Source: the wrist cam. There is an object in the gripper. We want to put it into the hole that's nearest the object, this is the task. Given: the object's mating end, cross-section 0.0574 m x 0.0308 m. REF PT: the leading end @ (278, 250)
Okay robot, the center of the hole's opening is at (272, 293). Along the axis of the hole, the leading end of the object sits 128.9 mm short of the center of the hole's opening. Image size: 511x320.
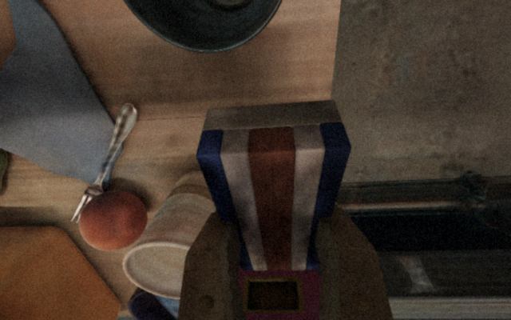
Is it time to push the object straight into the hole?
Not yet. Move the object 10.7 mm left and 1.6 mm up in the image. Then push it straight in.
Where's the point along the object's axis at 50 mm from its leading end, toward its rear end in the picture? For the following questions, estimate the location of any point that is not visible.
(276, 218)
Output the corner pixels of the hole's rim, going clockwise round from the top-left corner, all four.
(248, 279), (296, 278), (299, 309), (247, 309)
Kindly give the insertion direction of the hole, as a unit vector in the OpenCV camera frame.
[0.10, 0.68, 0.73]
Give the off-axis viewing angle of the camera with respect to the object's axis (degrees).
22°
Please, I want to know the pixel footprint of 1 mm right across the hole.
0.8
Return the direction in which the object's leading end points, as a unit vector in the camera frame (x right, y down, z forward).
[0.09, 0.68, 0.73]
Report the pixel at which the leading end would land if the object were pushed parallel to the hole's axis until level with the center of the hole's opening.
(281, 295)
